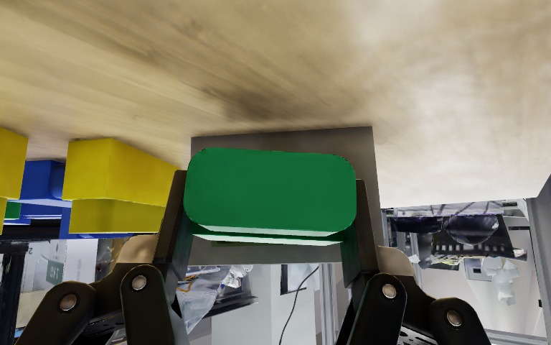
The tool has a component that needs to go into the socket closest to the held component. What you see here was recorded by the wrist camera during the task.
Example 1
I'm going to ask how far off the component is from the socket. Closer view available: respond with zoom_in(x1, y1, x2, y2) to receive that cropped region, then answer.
zoom_in(210, 130, 390, 310)
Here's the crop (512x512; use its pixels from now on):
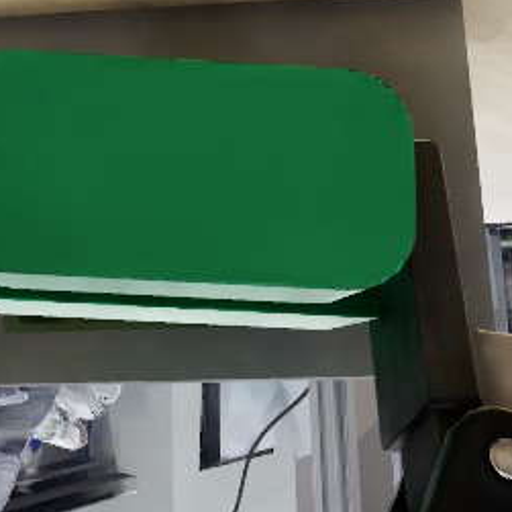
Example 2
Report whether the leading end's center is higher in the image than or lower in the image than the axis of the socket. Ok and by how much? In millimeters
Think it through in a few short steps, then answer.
Leading end at (165, 236), socket at (170, 240)
Gap along the axis ≈ 13.9 mm
Pushed straight in, it lands at (173, 240)
Its miss has a component of 0.6 px down in the image
Scale that way ≈ 4.89 px/mm
Offset = 0.6 / 4.89 = 0.1 mm
Answer: Lower, 0.1 mm
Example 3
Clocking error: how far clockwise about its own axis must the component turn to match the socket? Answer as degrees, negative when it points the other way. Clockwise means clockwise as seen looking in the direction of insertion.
-4
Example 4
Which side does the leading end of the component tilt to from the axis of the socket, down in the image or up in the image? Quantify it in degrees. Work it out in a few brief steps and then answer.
Leading end at (165, 236)
50 mm back along its center line: (172, 179)
If it were straight, that would be at (121, 214)
The difference has a component of 34.3 px up in the image
At about 7.6 px/mm, that's 34.3 / 7.6 = 4.5 mm
Its back end leans asin(4.5 / 50) = 5° that way, so its leading end points down in the image
Answer: Down, 5 degrees
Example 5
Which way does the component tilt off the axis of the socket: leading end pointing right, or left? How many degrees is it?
Left, 8 degrees
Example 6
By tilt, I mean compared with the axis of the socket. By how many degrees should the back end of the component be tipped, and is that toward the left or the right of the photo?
8°, toward the left.
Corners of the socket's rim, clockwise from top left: (20, 170), (320, 156), (330, 315), (18, 324)
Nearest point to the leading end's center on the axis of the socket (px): (162, 236)
